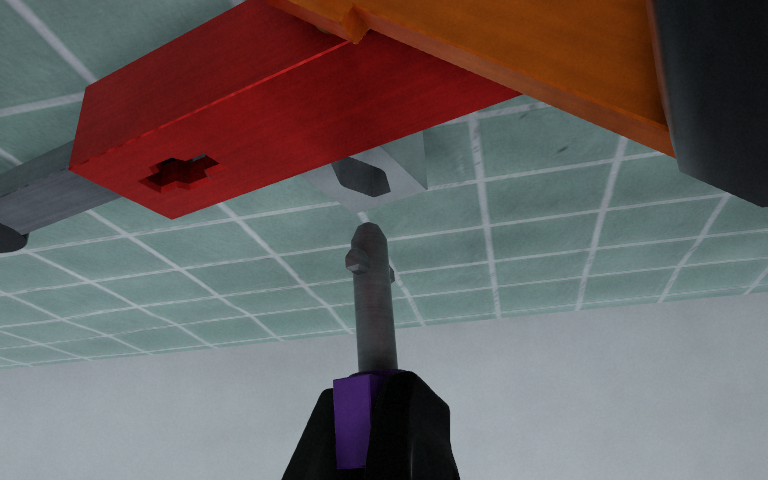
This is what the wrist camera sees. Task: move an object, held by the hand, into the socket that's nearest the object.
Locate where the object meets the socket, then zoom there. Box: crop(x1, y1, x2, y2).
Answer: crop(190, 60, 510, 380)
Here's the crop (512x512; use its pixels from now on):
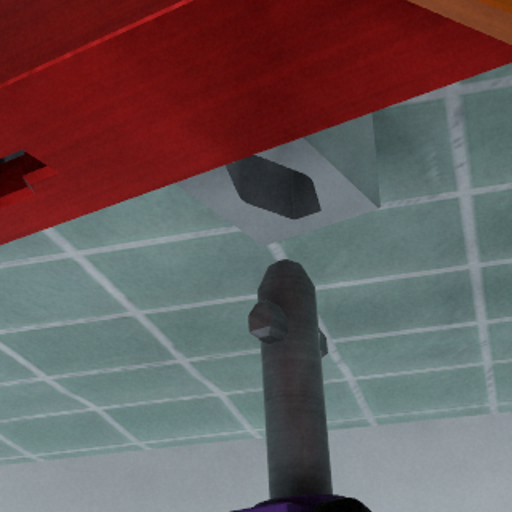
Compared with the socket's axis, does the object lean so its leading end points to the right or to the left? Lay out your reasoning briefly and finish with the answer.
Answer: Leading end at (284, 261)
30 mm back along its center line: (298, 451)
If it were straight, that would be at (291, 449)
The difference has a component of 6.2 px to the right
At about 6.99 px/mm, that's 6.2 / 6.99 = 0.9 mm
Its back end leans asin(0.9 / 30) = 2° that way, so its leading end points to the left
Final answer: Left
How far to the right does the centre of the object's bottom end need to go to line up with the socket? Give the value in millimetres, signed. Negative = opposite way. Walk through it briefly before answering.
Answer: Leading end at (284, 261), socket at (275, 189)
Gap along the axis ≈ 12.0 mm
Pushed straight in, it lands at (281, 195)
Its miss has a component of 5.6 px to the right
Scale that way ≈ 6.21 px/mm
Offset = 5.6 / 6.21 = 0.9 mm
Final answer: -0.9
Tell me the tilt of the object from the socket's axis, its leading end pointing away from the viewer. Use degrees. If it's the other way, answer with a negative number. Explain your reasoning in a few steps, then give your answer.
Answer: Leading end at (284, 261)
30 mm back along its center line: (298, 451)
If it were straight, that would be at (291, 449)
The difference has a component of 2.6 px away from the viewer
At about 1.84 px/mm, that's 2.6 / 1.84 = 1.4 mm
Its back end leans asin(1.4 / 30) = 3° that way, so its leading end points toward the viewer
Final answer: -3
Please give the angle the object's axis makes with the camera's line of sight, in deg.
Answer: 66
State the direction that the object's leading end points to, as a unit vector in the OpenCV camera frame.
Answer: [-0.08, -0.92, 0.38]
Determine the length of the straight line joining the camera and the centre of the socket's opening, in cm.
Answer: 14.7 cm
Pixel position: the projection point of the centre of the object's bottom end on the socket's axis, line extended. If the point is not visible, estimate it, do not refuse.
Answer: (278, 256)
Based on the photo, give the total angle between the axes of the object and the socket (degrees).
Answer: 3
